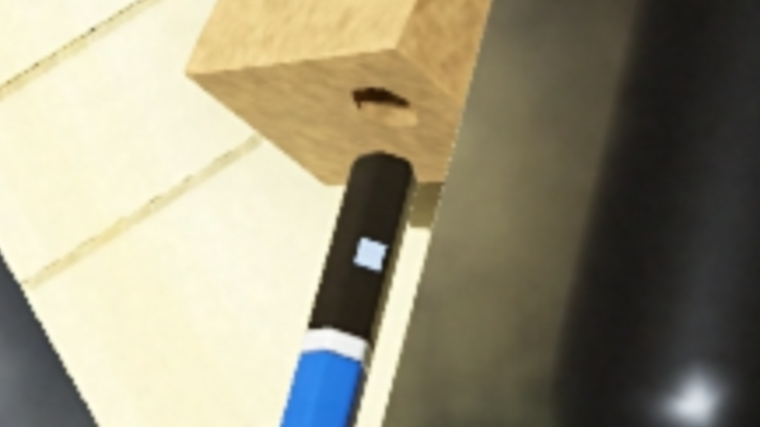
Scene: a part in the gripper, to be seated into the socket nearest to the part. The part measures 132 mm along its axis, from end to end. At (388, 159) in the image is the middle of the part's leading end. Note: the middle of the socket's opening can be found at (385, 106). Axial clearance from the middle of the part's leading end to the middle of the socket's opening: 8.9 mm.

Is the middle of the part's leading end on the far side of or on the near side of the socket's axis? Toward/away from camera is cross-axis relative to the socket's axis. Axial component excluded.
near side

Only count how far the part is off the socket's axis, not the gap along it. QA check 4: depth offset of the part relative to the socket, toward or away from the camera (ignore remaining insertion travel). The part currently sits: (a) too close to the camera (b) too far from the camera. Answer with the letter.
a
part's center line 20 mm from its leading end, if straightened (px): (323, 313)

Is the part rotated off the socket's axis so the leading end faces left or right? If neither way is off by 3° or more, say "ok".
left

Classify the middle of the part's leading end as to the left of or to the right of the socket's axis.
right

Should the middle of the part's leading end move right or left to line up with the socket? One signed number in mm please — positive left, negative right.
2.8

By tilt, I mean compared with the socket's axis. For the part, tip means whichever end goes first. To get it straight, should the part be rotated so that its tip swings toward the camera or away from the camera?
Toward the camera

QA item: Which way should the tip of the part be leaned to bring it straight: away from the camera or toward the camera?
The tip should be leaned 4° toward the camera.
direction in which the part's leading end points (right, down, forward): [0.27, -0.89, 0.36]
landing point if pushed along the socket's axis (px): (416, 94)
